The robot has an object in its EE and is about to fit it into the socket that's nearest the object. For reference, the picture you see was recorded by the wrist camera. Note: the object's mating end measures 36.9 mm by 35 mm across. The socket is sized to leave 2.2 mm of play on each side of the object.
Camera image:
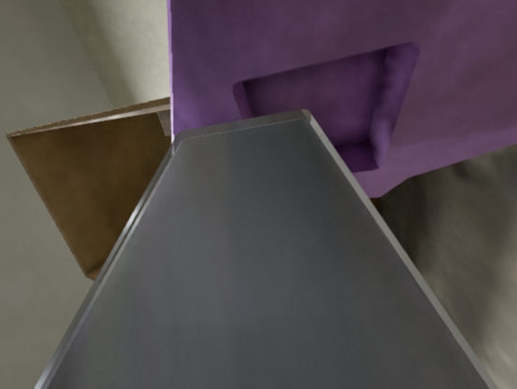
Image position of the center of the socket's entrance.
(319, 134)
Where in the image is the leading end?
(254, 154)
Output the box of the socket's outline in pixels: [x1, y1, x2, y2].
[229, 38, 424, 183]
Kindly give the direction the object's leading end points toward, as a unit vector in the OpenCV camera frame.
[-0.06, -0.90, 0.43]
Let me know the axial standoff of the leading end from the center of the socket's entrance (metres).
0.0068 m
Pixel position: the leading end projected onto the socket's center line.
(324, 152)
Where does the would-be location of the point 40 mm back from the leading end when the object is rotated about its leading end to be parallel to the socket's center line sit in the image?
(247, 355)
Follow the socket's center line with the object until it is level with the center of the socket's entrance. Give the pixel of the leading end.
(254, 136)
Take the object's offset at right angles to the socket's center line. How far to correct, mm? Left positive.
-18.2 mm
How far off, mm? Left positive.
18.2 mm
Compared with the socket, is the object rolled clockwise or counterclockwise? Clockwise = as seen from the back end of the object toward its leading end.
Clockwise
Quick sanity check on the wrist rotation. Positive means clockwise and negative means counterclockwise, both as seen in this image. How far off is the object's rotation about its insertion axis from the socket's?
3°
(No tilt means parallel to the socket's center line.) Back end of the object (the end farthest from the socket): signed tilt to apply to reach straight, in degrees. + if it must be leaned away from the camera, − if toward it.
-15°
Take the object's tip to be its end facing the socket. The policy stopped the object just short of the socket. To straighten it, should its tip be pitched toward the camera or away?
Its tip should be pitched away from the camera.
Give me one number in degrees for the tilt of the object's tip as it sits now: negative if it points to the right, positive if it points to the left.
+2°
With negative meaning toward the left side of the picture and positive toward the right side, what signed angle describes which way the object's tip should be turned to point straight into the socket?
+2°
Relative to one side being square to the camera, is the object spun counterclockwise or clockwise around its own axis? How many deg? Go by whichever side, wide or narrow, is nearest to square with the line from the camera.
Counterclockwise, 9 deg
